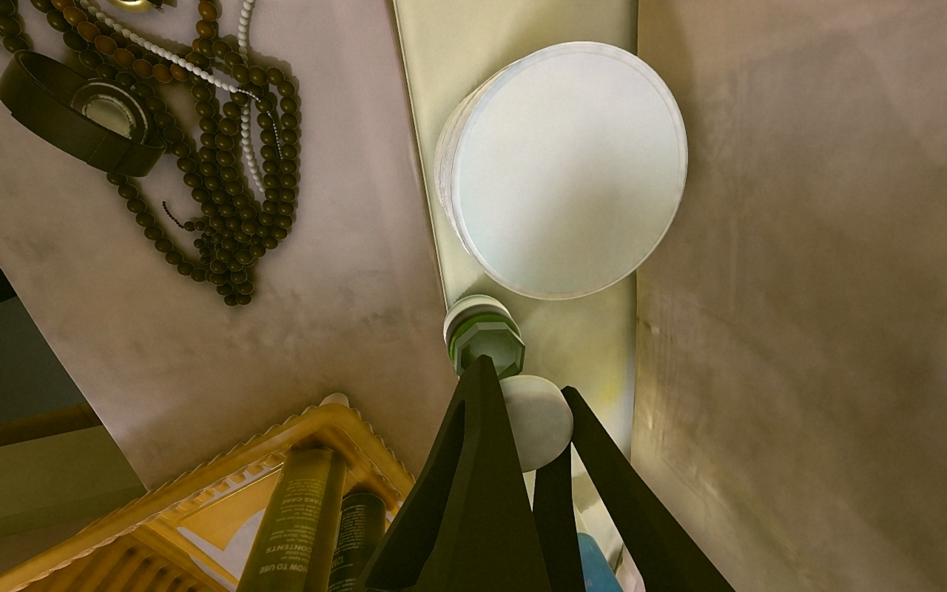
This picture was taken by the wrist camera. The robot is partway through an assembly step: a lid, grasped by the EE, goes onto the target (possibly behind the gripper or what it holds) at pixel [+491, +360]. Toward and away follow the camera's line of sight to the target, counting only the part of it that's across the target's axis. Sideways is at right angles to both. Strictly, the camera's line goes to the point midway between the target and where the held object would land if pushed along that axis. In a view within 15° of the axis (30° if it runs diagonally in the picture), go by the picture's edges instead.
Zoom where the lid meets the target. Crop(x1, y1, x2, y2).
crop(400, 280, 580, 460)
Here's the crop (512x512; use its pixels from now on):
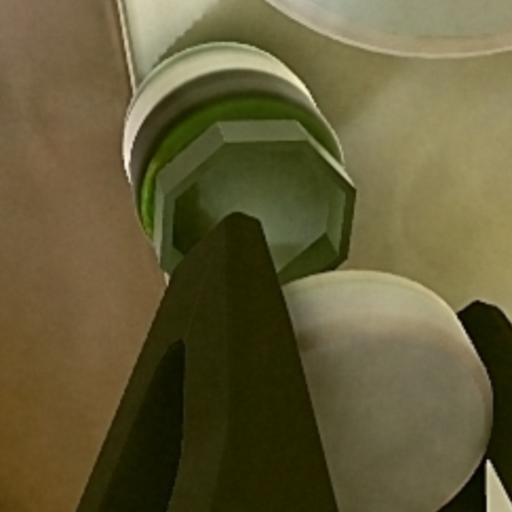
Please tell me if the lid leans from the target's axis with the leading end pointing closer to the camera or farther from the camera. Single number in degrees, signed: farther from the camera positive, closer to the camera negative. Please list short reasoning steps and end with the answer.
If it were straight, the lid would be seen about 42° from end-on
It's seen about 44° from end-on
Its back end leans 44 - 42 = 2° farther from the camera, so its leading end points closer to the camera
=> -2
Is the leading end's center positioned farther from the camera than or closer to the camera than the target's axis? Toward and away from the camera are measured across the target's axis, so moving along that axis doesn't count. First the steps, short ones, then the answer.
Leading end at (331, 386), target at (258, 228)
Gap along the axis ≈ 23.5 mm
Pushed straight on, it lands at (281, 272)
Its miss has a component of 48.8 px farther from the camera
Scale that way ≈ 6.31 px/mm
Offset = 48.8 / 6.31 = 7.7 mm
=> farther
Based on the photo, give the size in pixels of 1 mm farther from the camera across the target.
6.5
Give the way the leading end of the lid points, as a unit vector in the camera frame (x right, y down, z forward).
[-0.16, -0.41, 0.90]
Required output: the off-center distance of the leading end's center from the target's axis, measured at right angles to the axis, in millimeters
7.8 mm
